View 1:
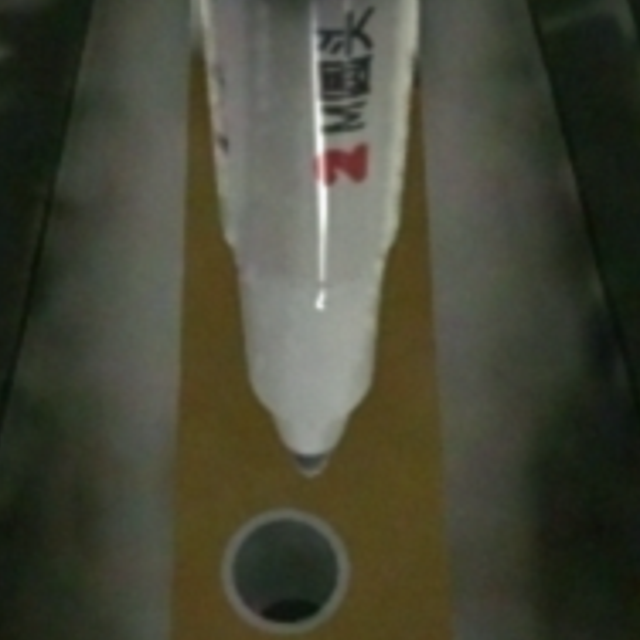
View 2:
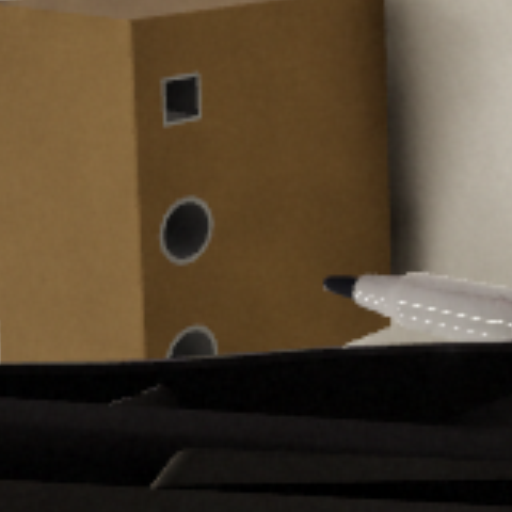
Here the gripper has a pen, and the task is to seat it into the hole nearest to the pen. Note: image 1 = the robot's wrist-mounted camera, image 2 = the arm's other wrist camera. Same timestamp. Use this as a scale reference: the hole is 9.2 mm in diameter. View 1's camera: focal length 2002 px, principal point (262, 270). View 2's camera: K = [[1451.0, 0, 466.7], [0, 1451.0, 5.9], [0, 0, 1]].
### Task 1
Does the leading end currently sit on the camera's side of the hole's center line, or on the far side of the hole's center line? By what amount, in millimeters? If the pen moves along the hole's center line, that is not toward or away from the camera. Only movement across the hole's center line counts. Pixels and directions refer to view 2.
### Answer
1.5 mm to the far side

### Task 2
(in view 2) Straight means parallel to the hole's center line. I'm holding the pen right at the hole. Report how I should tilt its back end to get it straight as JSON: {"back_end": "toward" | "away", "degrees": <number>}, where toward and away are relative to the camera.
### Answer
{"back_end": "toward", "degrees": 6}

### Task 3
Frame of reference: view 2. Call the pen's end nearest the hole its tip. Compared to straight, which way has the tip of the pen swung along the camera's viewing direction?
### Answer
Toward the camera

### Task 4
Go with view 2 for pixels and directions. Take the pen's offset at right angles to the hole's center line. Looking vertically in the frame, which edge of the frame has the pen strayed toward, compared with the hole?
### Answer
The bottom edge

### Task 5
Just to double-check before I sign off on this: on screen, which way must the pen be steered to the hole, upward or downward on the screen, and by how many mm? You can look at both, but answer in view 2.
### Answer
Upward, 2.3 mm

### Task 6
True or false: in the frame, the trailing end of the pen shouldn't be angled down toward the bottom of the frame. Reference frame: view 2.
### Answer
False

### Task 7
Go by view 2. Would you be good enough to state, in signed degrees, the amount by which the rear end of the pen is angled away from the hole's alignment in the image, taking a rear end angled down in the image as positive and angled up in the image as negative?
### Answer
-3°
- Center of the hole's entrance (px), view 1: (285, 570)
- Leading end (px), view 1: (310, 466)
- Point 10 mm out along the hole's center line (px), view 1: (282, 541)
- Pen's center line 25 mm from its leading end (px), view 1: (310, 304)
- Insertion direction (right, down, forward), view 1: [0.04, 0.38, 0.92]
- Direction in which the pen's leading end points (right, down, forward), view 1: [0.02, 0.48, 0.87]
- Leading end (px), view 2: (324, 282)
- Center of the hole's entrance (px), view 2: (186, 230)
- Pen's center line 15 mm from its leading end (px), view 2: (406, 298)
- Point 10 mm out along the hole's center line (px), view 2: (227, 241)
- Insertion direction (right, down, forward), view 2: [-0.77, -0.07, 0.63]
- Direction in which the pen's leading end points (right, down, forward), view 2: [-0.84, -0.06, 0.54]
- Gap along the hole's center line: 31.0 mm
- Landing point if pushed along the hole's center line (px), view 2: (189, 245)
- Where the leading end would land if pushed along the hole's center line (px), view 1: (316, 570)
